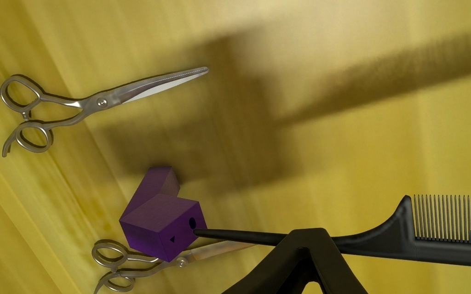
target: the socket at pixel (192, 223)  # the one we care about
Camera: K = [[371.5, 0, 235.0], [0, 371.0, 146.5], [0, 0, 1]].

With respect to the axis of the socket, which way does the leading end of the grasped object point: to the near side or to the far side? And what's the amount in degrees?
8.0 degrees to the near side

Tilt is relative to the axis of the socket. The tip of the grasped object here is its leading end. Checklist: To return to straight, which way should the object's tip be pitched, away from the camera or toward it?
The tip should be pitched 8.0° away from the camera.

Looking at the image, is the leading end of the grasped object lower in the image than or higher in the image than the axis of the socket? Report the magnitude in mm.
4.4 mm lower

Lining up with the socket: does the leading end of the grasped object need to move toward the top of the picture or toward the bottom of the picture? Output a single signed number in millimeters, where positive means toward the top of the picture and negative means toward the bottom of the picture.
4.4

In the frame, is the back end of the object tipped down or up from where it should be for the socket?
up

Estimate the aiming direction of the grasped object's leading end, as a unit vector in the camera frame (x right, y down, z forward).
[-0.86, 0.05, 0.51]

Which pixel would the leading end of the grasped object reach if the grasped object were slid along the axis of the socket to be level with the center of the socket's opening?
(168, 225)

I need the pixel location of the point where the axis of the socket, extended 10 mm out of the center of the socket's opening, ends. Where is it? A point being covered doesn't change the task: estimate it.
(204, 226)

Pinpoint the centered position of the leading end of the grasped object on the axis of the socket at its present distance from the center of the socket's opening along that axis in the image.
(217, 229)

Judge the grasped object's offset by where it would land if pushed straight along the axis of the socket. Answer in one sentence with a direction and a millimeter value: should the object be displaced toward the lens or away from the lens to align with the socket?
It should be displaced 17.2 mm away from the lens.

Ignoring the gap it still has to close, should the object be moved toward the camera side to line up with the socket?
No

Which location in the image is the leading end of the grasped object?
(193, 232)

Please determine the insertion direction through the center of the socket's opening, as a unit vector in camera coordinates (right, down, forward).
[-0.76, -0.04, 0.65]

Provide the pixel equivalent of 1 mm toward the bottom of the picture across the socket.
1.8

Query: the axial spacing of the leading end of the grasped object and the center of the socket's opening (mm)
19.7
